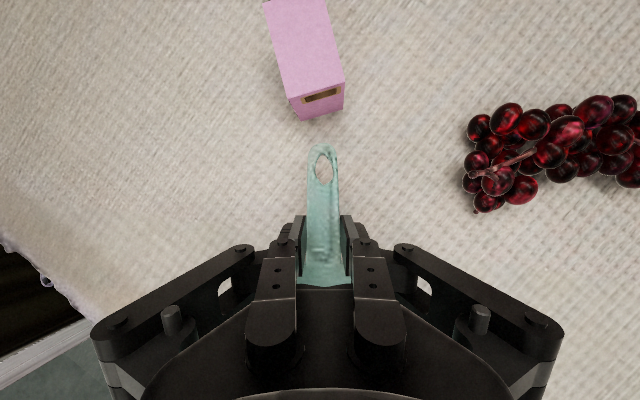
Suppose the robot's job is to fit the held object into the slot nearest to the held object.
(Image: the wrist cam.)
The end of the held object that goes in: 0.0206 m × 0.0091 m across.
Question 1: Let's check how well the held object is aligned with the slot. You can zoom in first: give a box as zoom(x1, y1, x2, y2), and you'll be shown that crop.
zoom(190, 0, 430, 240)
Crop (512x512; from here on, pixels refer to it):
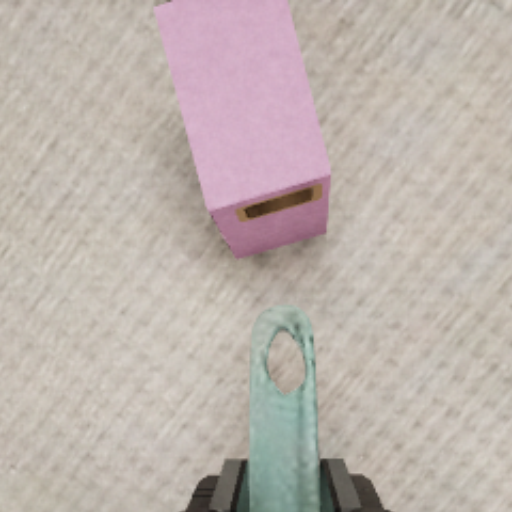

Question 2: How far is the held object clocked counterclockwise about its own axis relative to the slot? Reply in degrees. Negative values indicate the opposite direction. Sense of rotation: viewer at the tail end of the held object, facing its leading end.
-4

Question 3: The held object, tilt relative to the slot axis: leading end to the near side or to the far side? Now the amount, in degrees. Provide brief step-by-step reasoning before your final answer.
If it were straight, the held object would be seen about 80° from end-on
It's seen about 79° from end-on
Its tail end leans 80 - 79 = 1° to the near side, so its leading end points to the far side
Answer: 1 degree to the far side

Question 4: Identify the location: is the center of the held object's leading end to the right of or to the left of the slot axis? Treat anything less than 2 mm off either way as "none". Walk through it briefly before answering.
Leading end at (283, 306), slot at (279, 203)
Gap along the axis ≈ 30.6 mm
Pushed straight in, it lands at (256, 207)
Its miss has a component of 22.6 px left
Scale that way ≈ 3.32 px/mm
Offset = 22.6 / 3.32 = 6.8 mm
Answer: left

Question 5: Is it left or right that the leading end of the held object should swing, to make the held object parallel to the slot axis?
left

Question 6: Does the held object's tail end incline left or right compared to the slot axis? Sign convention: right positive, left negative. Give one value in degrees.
-14
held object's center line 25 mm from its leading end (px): (284, 389)
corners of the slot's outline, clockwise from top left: (243, 208), (313, 187), (313, 199), (247, 219)
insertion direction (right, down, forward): [-0.26, -0.97, -0.04]
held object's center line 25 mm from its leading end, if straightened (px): (304, 386)
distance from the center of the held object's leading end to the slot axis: 7.3 mm
